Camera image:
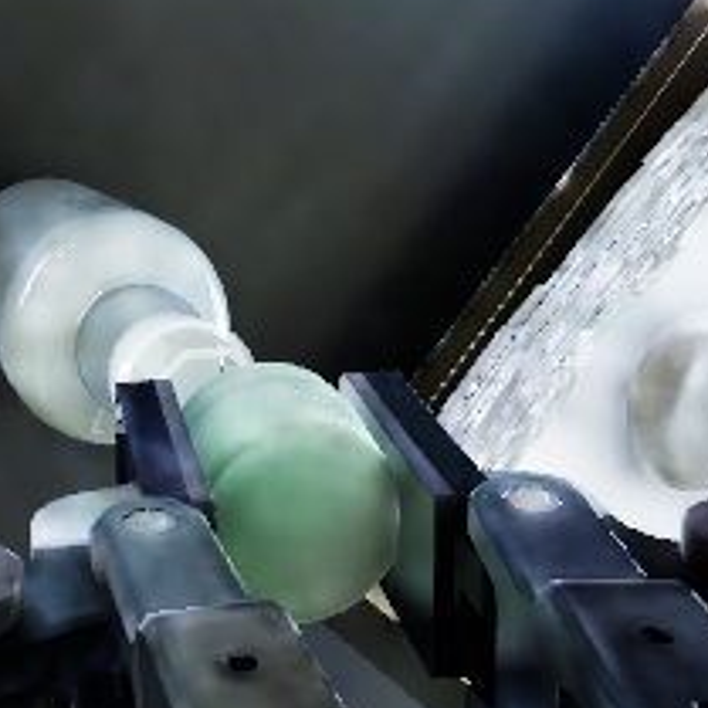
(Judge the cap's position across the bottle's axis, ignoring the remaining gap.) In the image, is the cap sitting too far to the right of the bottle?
No

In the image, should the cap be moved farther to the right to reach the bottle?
Yes

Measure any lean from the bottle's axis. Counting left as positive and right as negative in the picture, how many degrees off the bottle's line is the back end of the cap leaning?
7°

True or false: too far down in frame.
False

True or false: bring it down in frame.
True

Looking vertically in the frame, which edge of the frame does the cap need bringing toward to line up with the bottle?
The bottom edge

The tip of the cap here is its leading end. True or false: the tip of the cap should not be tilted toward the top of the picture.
True
